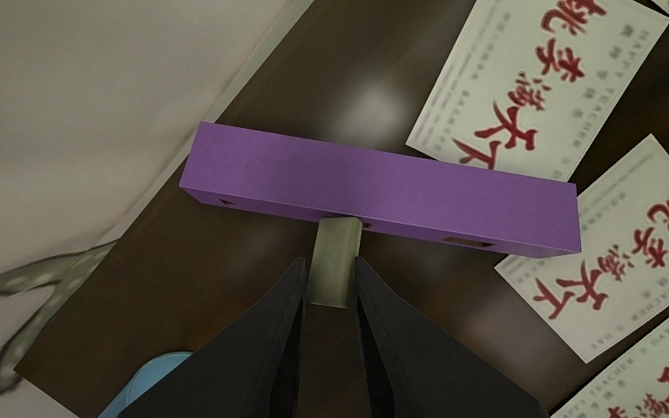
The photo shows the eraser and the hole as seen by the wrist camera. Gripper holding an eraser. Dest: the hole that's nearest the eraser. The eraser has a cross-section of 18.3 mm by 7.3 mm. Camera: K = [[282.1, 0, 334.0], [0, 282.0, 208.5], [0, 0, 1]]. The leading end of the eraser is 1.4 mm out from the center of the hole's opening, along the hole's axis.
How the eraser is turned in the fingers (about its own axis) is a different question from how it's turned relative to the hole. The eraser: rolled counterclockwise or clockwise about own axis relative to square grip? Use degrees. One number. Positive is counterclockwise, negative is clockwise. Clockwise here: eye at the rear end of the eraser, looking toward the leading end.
28

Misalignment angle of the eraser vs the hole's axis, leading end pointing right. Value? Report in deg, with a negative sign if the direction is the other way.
0

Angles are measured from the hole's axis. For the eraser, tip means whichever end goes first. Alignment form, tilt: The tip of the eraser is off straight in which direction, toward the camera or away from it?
The tip is off straight by 6° away from the camera.

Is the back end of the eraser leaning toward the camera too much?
Yes

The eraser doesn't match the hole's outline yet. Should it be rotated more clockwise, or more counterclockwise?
It should be rotated more clockwise.

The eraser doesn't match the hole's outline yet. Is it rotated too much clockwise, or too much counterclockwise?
It's rotated too much counterclockwise.

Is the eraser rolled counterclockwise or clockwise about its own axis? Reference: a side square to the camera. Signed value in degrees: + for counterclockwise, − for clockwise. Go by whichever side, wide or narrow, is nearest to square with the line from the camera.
29

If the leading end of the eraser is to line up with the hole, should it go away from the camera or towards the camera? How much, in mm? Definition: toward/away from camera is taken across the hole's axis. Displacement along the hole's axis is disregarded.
9.1 mm away

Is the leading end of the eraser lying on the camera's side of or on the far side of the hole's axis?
camera's side

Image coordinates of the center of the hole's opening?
(347, 222)

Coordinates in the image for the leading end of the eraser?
(341, 219)

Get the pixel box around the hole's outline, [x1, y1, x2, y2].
[326, 216, 370, 228]

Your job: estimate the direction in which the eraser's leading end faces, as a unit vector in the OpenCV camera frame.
[0.16, -0.91, 0.37]

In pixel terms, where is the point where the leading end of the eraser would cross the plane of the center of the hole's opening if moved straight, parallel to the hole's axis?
(341, 216)

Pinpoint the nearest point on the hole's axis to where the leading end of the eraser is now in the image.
(347, 225)
